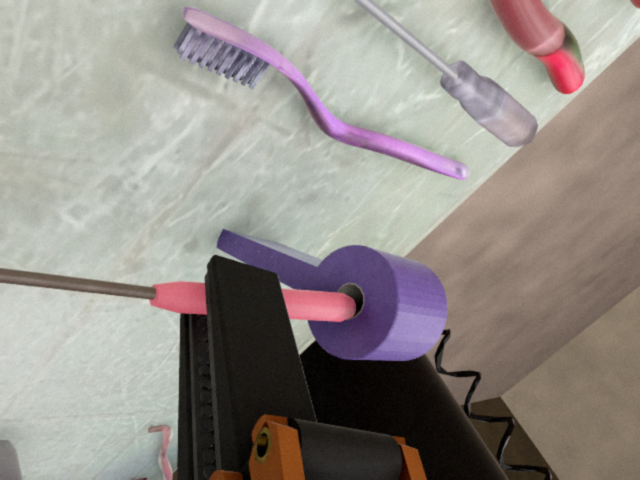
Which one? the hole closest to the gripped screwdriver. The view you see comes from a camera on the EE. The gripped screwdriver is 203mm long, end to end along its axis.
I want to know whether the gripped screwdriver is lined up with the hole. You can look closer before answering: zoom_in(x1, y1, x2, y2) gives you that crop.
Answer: zoom_in(270, 260, 390, 380)
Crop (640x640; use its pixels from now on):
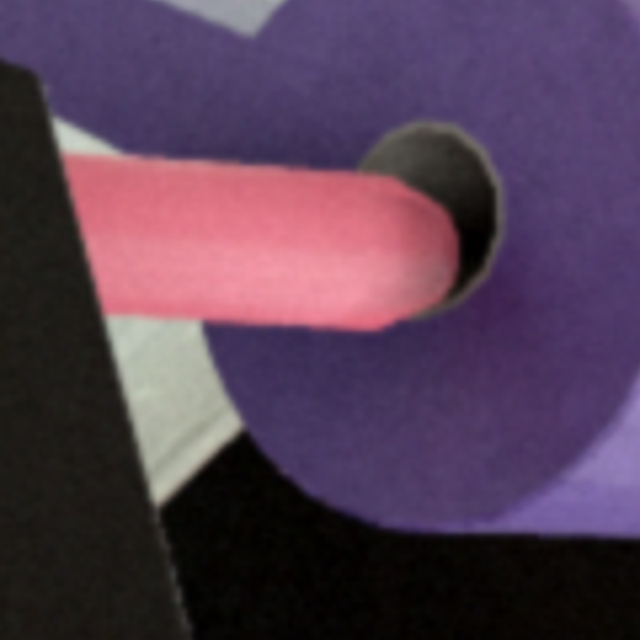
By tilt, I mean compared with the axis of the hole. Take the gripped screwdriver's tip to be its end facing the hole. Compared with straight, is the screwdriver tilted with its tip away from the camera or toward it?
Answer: It's tilted with its tip toward the camera.
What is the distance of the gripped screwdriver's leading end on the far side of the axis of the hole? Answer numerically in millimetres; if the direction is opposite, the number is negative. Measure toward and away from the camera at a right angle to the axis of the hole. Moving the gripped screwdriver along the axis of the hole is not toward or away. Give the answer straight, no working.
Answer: -2.6
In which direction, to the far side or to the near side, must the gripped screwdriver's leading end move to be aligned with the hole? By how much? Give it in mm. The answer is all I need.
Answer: Far side, 2.6 mm
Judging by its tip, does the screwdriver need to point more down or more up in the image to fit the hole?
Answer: down
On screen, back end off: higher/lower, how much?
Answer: Lower, 2°
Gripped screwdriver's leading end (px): (422, 255)
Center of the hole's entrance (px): (421, 219)
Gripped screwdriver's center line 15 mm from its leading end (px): (248, 240)
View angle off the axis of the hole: 36°
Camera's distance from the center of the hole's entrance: 21.0 cm
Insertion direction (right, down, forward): [0.62, 0.17, 0.77]
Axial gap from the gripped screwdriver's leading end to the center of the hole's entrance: 2.9 mm
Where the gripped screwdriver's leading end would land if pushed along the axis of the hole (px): (448, 259)
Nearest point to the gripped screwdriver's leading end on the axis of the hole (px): (396, 215)
